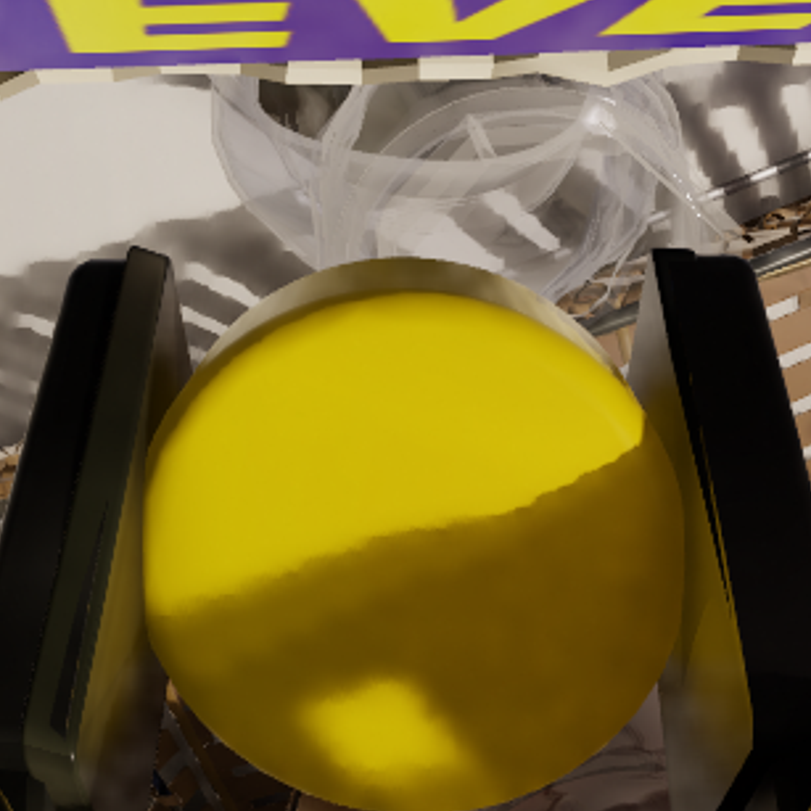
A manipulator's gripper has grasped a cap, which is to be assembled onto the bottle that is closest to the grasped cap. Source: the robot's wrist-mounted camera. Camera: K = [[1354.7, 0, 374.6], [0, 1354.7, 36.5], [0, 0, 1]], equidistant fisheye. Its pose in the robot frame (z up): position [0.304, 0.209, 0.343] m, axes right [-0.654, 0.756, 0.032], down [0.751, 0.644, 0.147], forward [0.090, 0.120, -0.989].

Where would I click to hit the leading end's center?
(411, 501)
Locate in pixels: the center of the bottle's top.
(566, 318)
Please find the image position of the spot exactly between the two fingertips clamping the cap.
(411, 351)
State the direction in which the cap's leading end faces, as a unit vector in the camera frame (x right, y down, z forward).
[0.03, 0.07, 1.00]
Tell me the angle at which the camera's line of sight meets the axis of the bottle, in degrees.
23°
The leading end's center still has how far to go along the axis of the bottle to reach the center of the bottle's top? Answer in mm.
11.4 mm
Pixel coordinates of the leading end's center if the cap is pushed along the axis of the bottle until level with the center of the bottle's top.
(403, 434)
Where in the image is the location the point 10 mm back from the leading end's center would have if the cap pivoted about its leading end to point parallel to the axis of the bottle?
(420, 573)
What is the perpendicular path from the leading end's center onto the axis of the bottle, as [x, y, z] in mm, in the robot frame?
[-15.5, 3.2, 0.0]
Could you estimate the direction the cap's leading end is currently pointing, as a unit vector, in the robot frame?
[0.12, 0.18, -0.98]
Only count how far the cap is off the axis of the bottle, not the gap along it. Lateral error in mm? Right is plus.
-14.7 mm
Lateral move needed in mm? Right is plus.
14.7 mm
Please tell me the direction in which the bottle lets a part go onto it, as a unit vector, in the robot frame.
[0.00, 0.00, -1.00]
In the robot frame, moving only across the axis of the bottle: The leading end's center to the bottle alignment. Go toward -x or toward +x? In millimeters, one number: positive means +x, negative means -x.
-15.5
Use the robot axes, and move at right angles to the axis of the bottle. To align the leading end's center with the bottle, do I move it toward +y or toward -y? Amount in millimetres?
+y, 3.2 mm
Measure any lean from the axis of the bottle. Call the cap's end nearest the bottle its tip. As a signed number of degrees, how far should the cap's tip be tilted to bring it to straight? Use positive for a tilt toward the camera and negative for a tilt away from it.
+13°
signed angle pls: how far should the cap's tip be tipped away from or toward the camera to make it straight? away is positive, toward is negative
-13°
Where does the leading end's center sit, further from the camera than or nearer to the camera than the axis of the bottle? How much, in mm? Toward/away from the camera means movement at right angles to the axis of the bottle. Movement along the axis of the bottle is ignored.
Further, 5.9 mm
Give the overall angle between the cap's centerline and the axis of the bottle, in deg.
13°
